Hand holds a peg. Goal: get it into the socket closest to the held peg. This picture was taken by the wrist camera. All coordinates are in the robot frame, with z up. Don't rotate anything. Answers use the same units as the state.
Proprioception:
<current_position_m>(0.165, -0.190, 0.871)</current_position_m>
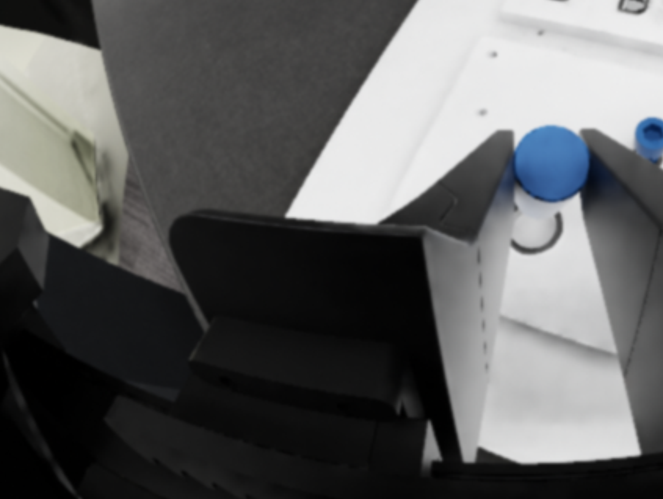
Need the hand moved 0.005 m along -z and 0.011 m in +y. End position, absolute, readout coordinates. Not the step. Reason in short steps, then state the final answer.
Now at (0.165, -0.190, 0.871)
Move by (0.000, 0.011, -0.005)
x: 0.165 + 0.000 = 0.165
y: -0.190 + 0.011 = -0.179
z: 0.871 - 0.005 = 0.866
Answer: (0.165, -0.179, 0.866)
